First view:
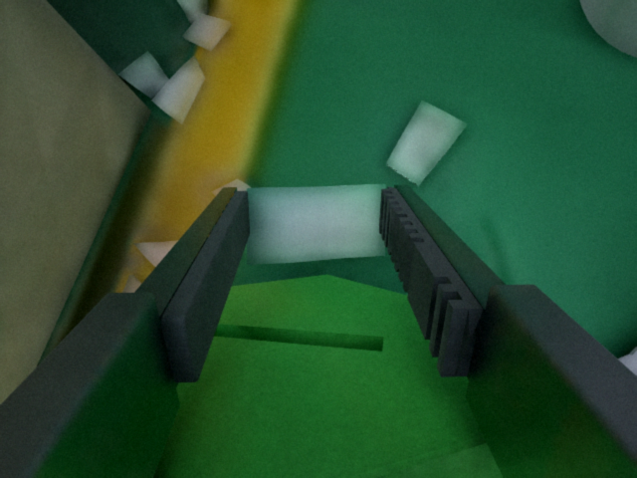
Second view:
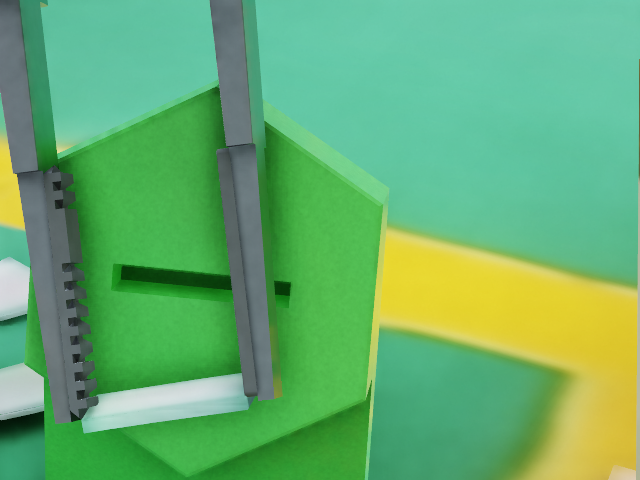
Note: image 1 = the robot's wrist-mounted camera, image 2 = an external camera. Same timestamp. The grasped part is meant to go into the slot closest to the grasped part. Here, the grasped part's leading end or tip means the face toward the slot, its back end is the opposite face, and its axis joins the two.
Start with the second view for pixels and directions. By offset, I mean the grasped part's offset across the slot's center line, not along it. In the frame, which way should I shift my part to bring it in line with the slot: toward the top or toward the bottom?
top
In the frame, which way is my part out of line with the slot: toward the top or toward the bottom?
bottom
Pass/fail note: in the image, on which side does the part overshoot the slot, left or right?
Left
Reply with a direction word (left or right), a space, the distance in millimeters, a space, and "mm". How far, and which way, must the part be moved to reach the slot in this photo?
right 3.1 mm
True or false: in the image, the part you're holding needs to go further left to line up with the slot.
False
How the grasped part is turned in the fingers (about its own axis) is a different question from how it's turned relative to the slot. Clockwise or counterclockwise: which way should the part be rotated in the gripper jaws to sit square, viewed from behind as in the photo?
Clockwise
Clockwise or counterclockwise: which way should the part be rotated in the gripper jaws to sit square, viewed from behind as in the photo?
Clockwise
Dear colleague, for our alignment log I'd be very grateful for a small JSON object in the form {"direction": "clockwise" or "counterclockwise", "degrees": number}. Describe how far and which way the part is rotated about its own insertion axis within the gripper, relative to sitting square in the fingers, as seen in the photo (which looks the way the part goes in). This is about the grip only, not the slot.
{"direction": "counterclockwise", "degrees": 2}
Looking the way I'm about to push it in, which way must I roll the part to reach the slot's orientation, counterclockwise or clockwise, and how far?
Clockwise, 14°.
